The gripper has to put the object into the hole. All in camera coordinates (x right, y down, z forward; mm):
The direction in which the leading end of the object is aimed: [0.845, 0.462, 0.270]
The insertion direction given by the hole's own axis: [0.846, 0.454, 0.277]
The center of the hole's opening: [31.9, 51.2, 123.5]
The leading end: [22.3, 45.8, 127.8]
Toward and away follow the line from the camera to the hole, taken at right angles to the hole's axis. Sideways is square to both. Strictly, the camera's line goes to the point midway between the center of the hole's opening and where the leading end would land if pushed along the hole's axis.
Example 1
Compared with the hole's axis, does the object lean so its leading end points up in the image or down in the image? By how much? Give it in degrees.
Down, 1 degree
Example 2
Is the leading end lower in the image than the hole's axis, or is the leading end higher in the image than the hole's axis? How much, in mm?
Higher, 2.1 mm
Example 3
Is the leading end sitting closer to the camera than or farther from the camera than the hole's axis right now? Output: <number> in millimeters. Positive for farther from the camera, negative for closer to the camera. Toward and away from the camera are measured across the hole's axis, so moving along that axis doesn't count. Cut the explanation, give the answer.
6.9
